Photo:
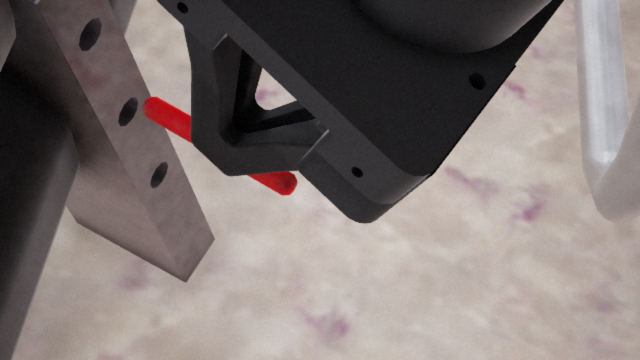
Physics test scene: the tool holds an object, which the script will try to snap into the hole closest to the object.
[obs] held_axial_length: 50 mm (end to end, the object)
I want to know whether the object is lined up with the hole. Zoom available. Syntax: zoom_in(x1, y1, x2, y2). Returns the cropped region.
zoom_in(80, 20, 230, 170)
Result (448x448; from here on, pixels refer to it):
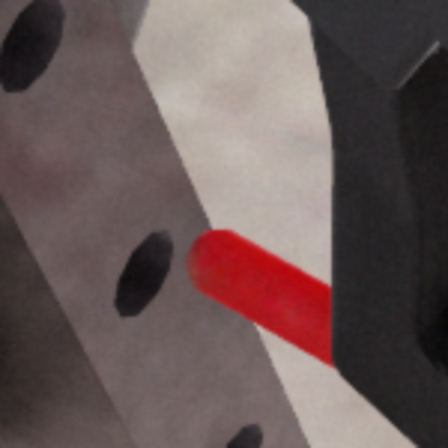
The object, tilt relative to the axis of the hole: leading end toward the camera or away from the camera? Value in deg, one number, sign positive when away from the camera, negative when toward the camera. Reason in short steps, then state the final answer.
If it were straight, the object would be seen about 65° from end-on
It's seen about 62° from end-on
Its rear end leans 65 - 62 = 3° toward the camera, so its leading end points away from the camera
Answer: 3
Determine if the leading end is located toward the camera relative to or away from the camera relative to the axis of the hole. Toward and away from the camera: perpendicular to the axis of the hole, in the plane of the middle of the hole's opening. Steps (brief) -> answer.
Leading end at (197, 250), hole at (144, 274)
Gap along the axis ≈ 7.9 mm
Pushed straight in, it lands at (126, 214)
Its miss has a component of 42.9 px toward the camera
Scale that way ≈ 4.82 px/mm
Offset = 42.9 / 4.82 = 8.9 mm
Answer: toward
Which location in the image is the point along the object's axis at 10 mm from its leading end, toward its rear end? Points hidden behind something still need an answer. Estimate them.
(282, 299)
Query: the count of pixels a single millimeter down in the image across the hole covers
10.7
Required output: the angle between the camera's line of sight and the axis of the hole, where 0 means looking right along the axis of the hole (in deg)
64
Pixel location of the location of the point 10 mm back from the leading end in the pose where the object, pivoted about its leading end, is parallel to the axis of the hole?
(287, 296)
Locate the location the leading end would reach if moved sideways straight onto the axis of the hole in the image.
(213, 309)
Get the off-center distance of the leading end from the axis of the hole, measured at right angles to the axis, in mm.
9.8
